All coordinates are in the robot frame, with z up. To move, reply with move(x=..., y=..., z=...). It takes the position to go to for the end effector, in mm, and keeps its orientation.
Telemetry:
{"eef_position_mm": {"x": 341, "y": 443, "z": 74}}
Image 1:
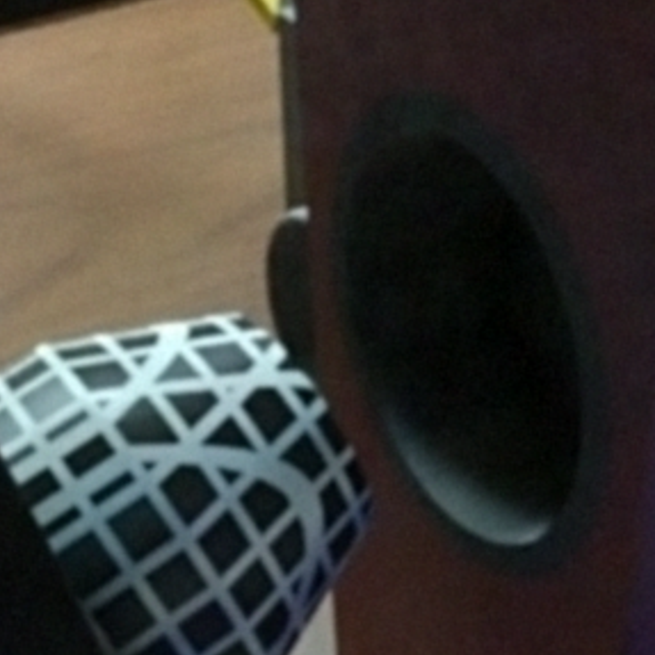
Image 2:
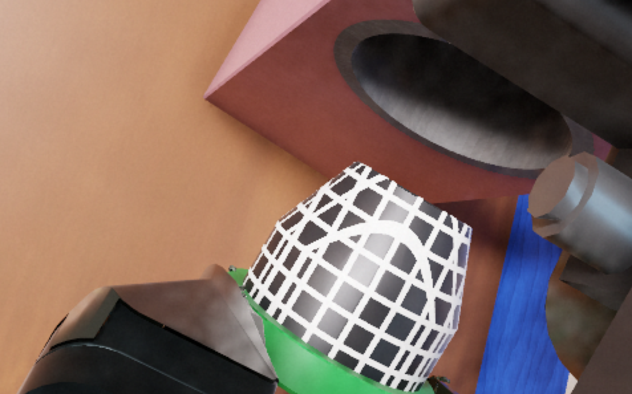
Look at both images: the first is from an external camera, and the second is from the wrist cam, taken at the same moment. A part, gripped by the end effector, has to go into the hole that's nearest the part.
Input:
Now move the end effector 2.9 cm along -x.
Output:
move(x=312, y=443, z=74)
